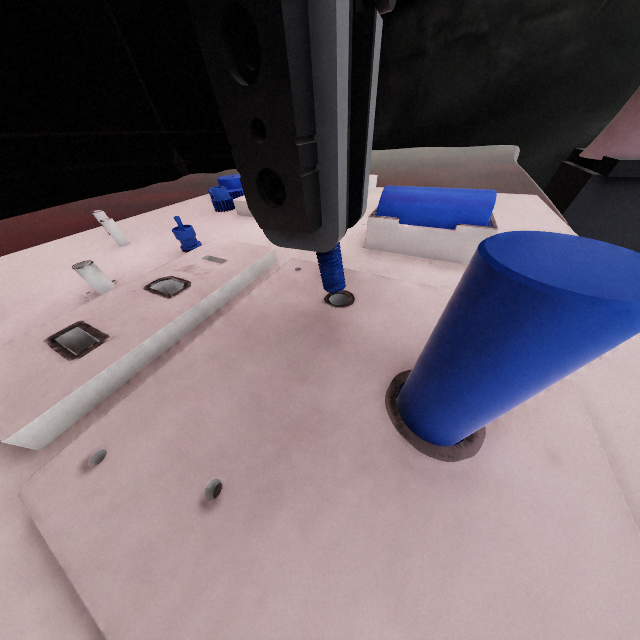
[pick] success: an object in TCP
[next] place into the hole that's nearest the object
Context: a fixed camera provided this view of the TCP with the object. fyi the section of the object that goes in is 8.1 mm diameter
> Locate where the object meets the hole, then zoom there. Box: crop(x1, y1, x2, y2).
crop(280, 250, 410, 380)
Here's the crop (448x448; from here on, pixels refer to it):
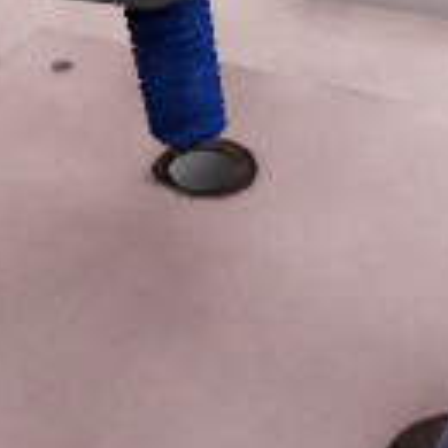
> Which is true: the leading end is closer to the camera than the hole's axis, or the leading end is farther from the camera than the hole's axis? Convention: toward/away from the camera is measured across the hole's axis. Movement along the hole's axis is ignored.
closer
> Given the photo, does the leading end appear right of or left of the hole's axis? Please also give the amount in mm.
left, 2.0 mm
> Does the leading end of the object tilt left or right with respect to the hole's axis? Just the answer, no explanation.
right
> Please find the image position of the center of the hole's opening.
[205, 167]
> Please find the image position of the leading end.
[188, 128]
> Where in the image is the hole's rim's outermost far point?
[205, 145]
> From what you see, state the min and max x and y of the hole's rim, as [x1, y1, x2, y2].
[169, 145, 241, 190]
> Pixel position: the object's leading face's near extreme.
[186, 149]
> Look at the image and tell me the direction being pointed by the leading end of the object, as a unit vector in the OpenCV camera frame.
[0.20, 0.75, 0.63]
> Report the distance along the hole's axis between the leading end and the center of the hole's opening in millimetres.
10.1 mm
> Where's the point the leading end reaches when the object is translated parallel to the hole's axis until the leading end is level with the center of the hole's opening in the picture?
[187, 200]
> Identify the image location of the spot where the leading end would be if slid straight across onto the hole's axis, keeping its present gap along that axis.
[207, 96]
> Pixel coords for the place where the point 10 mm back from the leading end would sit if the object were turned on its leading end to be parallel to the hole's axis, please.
[188, 40]
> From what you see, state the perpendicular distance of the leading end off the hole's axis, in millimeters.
6.4 mm
